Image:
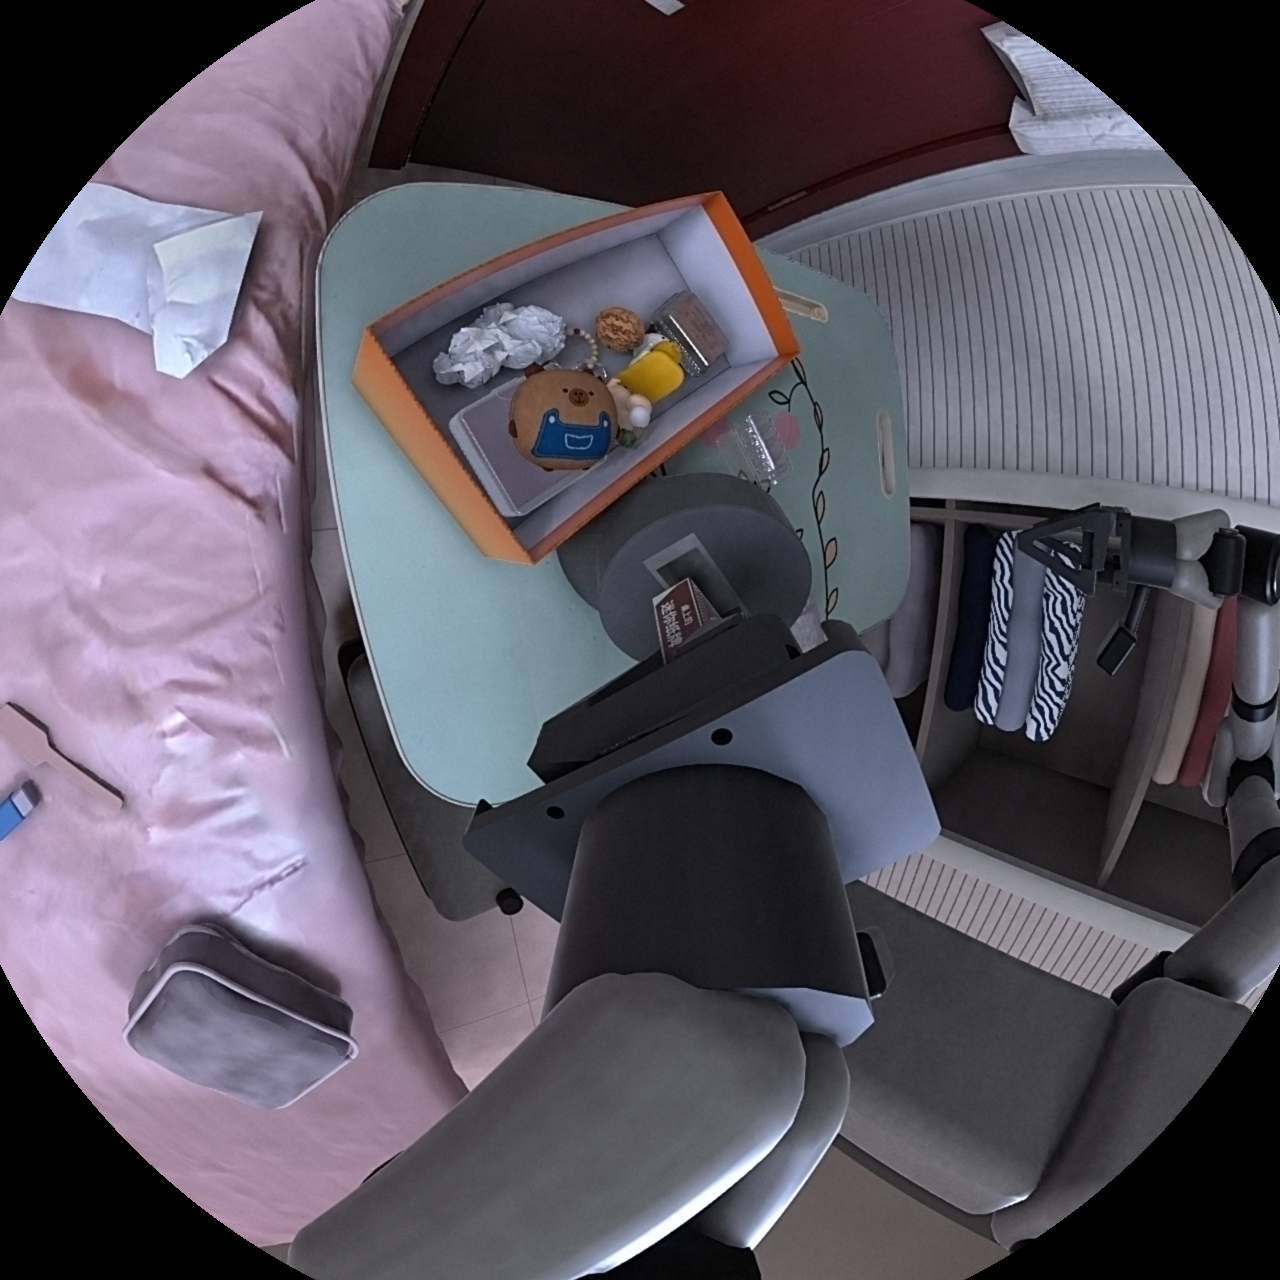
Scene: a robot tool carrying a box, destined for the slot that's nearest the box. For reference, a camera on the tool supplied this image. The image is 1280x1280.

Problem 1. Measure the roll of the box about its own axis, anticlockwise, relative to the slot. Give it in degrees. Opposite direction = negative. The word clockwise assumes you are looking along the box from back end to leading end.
0.7
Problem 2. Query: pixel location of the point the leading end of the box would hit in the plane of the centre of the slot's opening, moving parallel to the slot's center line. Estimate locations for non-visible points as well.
(696, 597)
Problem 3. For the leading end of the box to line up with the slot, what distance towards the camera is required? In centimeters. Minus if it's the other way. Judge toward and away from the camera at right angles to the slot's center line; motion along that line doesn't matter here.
-0.45
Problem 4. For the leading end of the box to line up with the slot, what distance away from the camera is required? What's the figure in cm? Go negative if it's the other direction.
0.45
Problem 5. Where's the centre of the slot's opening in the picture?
(708, 600)
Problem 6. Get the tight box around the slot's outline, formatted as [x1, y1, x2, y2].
[655, 546, 753, 645]
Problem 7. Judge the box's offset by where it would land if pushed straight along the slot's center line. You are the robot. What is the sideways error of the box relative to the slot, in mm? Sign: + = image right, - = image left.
-5.4 mm
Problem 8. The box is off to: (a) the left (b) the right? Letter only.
a
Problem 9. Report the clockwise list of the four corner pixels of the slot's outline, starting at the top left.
(655, 569), (696, 546), (753, 627), (718, 645)
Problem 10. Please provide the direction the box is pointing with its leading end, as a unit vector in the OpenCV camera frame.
[-0.10, -0.68, 0.72]
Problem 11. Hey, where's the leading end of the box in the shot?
(705, 629)
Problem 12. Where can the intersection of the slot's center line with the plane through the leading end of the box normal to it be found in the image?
(718, 633)
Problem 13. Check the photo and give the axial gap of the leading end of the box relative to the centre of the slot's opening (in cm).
2.29 cm
